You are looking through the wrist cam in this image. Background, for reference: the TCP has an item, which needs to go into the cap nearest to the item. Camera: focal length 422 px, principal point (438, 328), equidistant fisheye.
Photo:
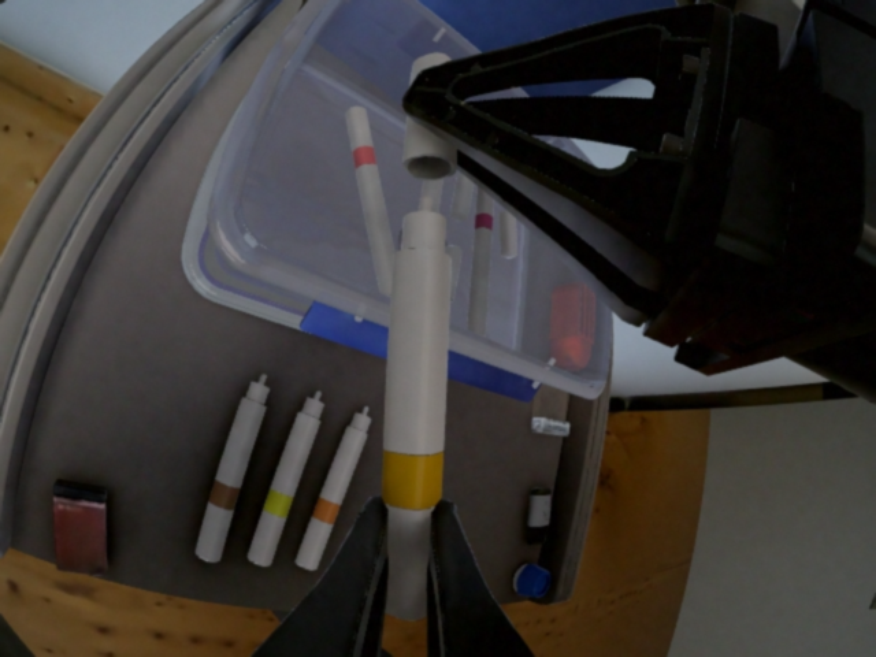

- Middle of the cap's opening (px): (429, 167)
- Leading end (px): (426, 195)
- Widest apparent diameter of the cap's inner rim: 44 px
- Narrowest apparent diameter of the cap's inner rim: 22 px
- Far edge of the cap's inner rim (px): (428, 178)
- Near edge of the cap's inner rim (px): (430, 156)
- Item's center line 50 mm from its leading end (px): (415, 404)
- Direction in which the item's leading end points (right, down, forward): [0.04, -0.99, 0.12]
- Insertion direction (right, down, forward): [0.04, -0.98, 0.17]
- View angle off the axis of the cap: 58 deg
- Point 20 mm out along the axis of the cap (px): (425, 240)
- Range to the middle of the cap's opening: 10.9 cm
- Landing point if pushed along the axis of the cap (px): (427, 168)

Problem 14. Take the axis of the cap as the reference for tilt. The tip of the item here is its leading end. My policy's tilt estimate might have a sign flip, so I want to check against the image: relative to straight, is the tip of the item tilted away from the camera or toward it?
The tip is tilted toward the camera.

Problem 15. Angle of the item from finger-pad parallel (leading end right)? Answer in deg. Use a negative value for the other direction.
0

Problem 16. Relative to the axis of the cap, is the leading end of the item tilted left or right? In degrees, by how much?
0 deg
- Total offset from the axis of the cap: 0.1 cm
